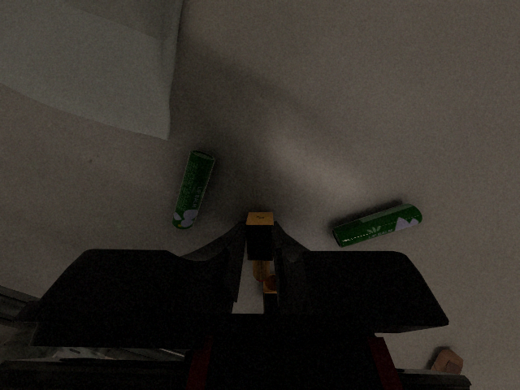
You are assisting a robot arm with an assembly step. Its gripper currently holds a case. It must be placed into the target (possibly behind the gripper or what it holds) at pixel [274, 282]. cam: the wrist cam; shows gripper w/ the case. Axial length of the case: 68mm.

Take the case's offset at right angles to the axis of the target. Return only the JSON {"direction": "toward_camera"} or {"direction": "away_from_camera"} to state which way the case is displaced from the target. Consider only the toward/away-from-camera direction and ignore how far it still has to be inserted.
{"direction": "toward_camera"}
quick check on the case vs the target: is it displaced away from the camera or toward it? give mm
toward the camera, 2.3 mm
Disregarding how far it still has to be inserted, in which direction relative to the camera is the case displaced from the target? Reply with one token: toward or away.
toward
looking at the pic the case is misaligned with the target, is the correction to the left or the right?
to the right
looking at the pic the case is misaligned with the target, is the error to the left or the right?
to the left
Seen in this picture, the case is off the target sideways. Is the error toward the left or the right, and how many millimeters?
Toward the left, 13.2 mm
